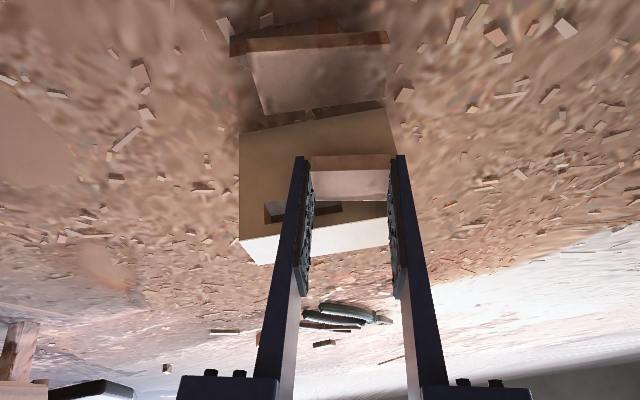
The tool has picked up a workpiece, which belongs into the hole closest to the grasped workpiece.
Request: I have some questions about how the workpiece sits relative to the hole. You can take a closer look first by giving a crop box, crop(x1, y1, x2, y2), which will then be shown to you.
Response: crop(120, 0, 460, 340)
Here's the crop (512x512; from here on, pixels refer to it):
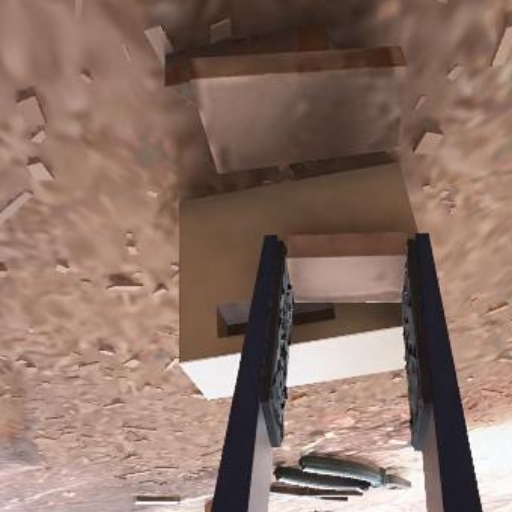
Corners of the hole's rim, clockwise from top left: (216, 305), (330, 286), (335, 319), (217, 338)
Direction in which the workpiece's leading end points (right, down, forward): [0.15, 0.54, 0.83]
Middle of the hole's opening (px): (274, 312)
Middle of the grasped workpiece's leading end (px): (347, 292)
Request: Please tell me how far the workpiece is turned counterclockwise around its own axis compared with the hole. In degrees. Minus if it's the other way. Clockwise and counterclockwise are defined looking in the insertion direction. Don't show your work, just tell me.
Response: -10
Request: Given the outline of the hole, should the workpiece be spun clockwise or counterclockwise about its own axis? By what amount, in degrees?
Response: Counterclockwise, 10 degrees
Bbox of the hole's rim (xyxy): [216, 286, 335, 338]
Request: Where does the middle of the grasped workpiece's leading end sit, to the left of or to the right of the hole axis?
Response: Right
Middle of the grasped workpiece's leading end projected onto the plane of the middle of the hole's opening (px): (348, 301)
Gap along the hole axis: 5.7 mm
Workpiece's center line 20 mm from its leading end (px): (342, 253)
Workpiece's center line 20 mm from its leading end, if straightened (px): (342, 256)
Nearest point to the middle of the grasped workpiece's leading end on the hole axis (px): (271, 303)
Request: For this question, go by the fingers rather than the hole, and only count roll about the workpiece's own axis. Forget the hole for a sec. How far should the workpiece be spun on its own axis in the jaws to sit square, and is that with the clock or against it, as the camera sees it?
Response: 2 degrees against the clock
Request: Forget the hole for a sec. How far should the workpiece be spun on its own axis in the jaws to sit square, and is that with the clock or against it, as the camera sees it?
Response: 2 degrees against the clock
